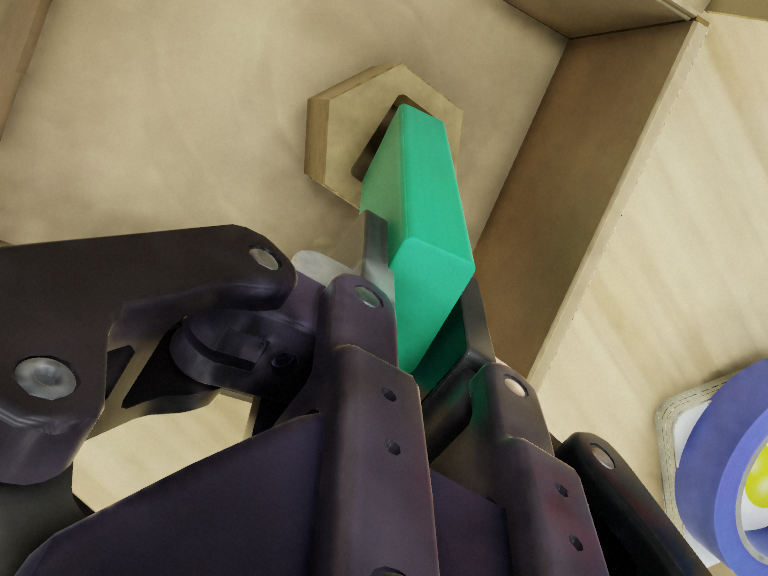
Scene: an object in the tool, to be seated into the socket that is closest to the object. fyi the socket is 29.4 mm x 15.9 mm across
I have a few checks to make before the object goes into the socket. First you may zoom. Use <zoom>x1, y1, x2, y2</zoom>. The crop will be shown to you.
<zoom>270, 0, 670, 400</zoom>
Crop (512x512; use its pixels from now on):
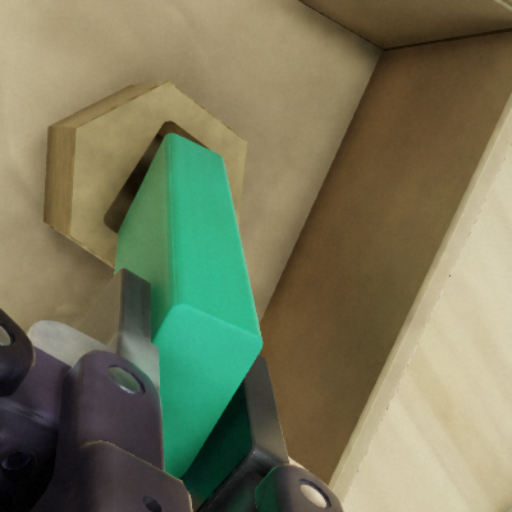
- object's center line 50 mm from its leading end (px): (173, 286)
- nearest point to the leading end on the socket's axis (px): (167, 190)
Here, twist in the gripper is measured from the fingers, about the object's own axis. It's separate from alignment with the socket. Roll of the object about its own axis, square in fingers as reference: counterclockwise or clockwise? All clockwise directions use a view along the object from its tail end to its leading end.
counterclockwise
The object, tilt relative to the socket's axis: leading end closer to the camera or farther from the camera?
farther
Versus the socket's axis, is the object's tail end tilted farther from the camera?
no
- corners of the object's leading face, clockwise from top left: (167, 129), (226, 157), (172, 261), (115, 236)
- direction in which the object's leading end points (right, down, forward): [0.01, -0.50, 0.87]
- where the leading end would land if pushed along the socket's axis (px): (162, 196)
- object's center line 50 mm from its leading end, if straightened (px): (252, 219)
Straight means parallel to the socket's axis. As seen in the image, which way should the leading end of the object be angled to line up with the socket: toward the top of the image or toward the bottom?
bottom
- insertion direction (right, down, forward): [-0.28, -0.25, 0.93]
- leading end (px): (169, 197)
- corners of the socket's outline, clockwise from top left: (167, 117), (218, 155), (152, 257), (100, 221)
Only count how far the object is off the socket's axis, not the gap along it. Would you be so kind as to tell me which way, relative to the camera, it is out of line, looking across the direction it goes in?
Away from the camera
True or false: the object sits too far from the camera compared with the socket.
True
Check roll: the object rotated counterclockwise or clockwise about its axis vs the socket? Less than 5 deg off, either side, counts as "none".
counterclockwise
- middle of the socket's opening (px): (159, 188)
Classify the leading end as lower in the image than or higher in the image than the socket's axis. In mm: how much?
lower, 1.6 mm
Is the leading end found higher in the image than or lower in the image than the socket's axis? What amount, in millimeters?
lower, 1.6 mm
